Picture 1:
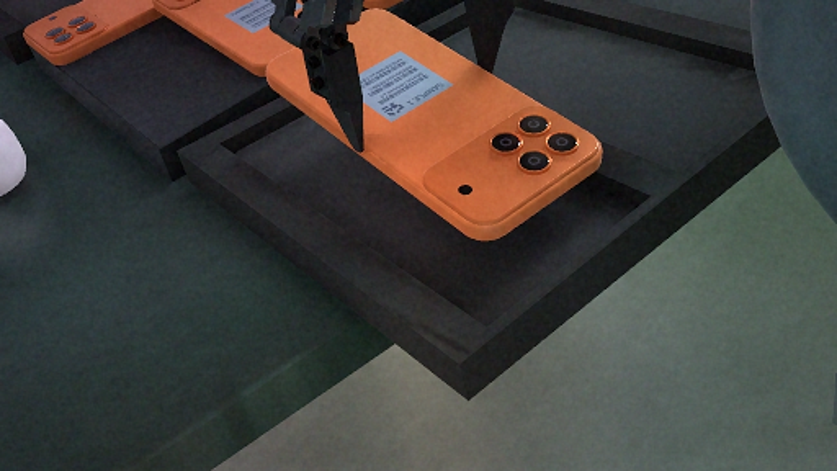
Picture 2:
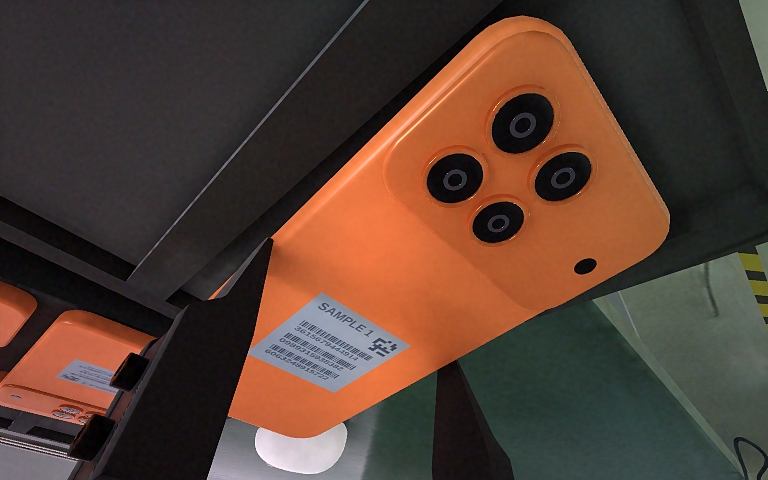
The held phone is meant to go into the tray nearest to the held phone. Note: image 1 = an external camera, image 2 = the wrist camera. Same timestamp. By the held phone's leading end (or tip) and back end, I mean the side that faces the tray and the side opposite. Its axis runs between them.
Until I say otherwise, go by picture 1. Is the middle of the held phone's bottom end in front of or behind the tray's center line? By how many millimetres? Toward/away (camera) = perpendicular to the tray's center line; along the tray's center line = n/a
1.9 mm behind
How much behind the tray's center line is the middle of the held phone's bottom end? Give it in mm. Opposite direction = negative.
1.9
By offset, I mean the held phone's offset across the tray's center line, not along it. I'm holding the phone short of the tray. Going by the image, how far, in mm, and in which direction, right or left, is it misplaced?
11.9 mm, right
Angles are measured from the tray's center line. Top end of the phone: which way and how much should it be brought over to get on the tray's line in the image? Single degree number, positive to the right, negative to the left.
-6°
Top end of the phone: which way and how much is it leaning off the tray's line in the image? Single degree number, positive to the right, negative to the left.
6°
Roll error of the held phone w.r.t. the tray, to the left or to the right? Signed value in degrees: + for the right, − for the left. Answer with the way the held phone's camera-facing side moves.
1
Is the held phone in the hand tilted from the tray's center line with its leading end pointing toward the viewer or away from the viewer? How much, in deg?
10 degrees away
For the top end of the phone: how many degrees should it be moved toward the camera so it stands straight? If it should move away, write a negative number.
-10°
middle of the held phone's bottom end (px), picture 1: x=424, y=119
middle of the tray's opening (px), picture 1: x=410, y=171
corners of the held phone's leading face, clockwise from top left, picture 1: x=259, y=81, x=378, y=17, x=611, y=162, x=484, y=251
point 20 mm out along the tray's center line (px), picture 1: x=402, y=136
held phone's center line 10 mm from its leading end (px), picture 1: x=423, y=102
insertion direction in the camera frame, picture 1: [0.20, 0.78, 0.59]
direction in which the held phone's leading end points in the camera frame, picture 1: [0.07, 0.69, 0.72]
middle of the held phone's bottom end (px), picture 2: x=369, y=298
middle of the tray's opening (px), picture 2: x=388, y=263
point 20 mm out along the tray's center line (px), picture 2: x=384, y=305
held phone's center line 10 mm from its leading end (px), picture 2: x=370, y=322
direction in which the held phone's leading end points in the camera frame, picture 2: [-0.05, -0.62, 0.78]
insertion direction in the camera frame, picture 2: [0.09, -0.72, 0.69]
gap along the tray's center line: 25.1 mm
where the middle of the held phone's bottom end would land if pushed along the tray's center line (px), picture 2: x=377, y=242
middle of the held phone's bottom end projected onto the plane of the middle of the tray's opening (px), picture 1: x=434, y=163
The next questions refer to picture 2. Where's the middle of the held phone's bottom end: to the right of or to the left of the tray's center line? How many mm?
5.3 mm left
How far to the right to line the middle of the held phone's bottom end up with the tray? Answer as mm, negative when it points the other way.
5.3
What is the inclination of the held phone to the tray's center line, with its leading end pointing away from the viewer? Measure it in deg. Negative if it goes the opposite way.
9
